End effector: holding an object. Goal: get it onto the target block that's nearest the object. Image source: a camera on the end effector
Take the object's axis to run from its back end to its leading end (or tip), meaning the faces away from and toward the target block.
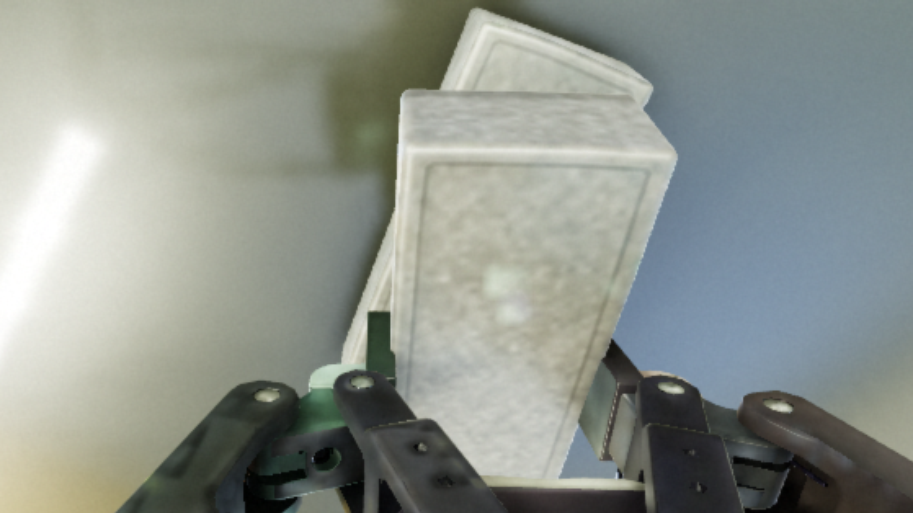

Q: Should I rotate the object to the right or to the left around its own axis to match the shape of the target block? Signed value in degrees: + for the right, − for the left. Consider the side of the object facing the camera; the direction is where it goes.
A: +17
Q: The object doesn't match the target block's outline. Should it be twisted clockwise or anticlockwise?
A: clockwise
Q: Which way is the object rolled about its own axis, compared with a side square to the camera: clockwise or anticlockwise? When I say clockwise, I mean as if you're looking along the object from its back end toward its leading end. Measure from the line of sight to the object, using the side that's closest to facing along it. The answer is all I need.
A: clockwise
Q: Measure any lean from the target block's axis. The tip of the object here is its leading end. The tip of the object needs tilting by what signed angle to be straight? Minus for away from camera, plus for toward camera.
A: -7°
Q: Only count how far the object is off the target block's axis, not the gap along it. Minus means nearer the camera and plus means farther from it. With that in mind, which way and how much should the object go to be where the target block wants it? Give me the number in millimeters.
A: -4 mm
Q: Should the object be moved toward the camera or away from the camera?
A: toward the camera
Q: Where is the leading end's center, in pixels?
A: [476, 318]
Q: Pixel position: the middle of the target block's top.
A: [471, 266]
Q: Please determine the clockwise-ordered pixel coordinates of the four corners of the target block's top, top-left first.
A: [480, 15], [662, 85], [464, 430], [334, 394]
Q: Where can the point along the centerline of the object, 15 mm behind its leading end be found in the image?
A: [482, 354]
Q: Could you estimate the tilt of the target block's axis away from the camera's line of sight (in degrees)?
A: 29°
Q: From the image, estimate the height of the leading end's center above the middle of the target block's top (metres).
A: 0.022 m
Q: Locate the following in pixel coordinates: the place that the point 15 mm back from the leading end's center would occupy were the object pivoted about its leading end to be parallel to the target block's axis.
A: [482, 349]
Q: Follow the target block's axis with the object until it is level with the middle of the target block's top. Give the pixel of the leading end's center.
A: [469, 278]
